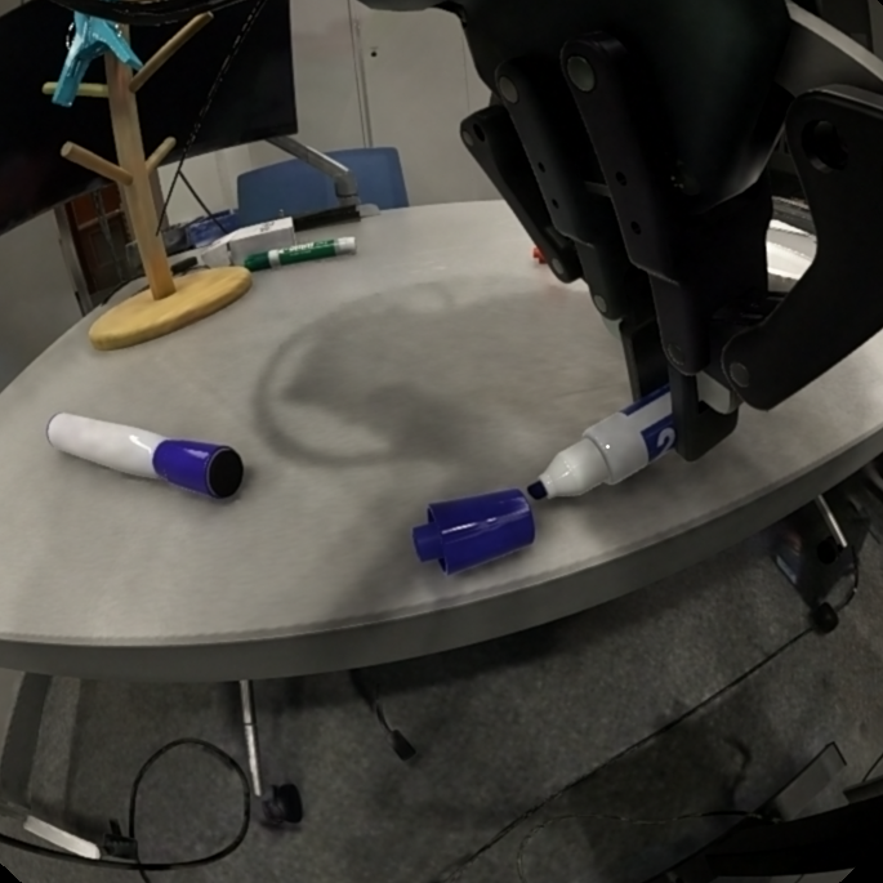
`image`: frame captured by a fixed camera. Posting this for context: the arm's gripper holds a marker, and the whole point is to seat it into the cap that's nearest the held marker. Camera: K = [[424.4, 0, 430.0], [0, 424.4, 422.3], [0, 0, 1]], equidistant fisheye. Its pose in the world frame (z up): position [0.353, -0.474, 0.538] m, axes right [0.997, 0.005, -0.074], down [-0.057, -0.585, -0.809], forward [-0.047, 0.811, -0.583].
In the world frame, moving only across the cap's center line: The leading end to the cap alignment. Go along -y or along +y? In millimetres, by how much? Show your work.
Move down in the image ≈ 5.2 mm, along [0.20, -0.75, -0.63]
Move farther from the camera ≈ -4.0 mm, along [-0.17, 0.61, -0.77]
y: 5.2 × -0.75 + -4.0 × 0.61 = -6.3 mm
Answer: 6.3 mm -y

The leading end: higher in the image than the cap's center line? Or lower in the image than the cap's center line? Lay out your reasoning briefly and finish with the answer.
Leading end at [528, 494], cap at [522, 516]
Gap along the axis ≈ 4.6 mm
Pushed straight in, it lands at [512, 498]
Its miss has a component of 19.8 px up in the image
Scale that way ≈ 3.79 px/mm
Offset = 19.8 / 3.79 = 5.2 mm
Answer: higher

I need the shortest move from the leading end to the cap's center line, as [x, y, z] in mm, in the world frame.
[1.7, -6.3, -0.3]

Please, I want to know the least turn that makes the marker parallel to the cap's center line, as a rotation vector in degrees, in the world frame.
[-5, 17, 0]

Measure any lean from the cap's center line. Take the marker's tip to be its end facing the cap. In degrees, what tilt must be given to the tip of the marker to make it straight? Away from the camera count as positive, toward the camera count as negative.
-14°

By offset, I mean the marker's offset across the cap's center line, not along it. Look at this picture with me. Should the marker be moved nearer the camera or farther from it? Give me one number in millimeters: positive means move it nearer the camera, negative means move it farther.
+4.0 mm

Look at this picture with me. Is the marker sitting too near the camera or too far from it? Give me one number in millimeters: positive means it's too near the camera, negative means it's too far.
-4.0 mm

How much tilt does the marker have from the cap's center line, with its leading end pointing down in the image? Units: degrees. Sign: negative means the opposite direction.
11

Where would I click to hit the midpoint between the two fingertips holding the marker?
[685, 421]

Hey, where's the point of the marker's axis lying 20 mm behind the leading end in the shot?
[591, 460]

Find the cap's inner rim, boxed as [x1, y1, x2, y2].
[512, 491, 533, 541]

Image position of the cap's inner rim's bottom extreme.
[529, 541]

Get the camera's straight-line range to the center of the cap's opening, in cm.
11.0 cm

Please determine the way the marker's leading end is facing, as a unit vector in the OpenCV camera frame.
[-0.90, 0.44, 0.02]
